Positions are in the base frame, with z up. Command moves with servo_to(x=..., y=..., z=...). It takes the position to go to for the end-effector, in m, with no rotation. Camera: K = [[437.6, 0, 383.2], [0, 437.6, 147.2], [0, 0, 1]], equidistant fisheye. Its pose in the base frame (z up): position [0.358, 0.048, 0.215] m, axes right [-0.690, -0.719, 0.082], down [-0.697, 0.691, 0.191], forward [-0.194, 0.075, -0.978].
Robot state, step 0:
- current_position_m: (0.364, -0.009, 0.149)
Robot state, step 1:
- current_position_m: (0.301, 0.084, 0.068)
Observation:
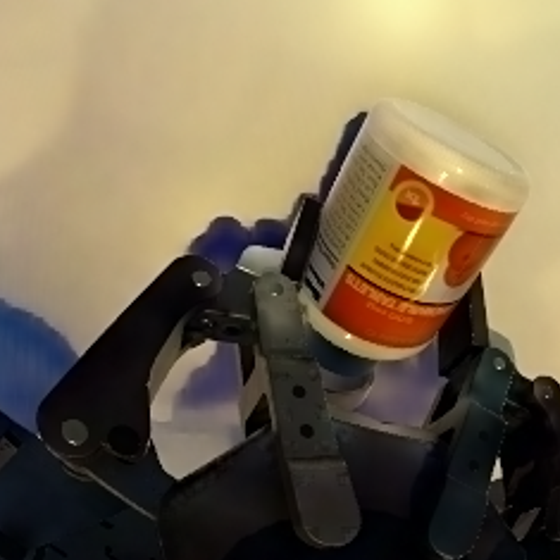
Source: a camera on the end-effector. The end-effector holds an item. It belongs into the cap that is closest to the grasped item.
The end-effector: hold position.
servo_to(x=0.301, y=0.084, z=0.068)
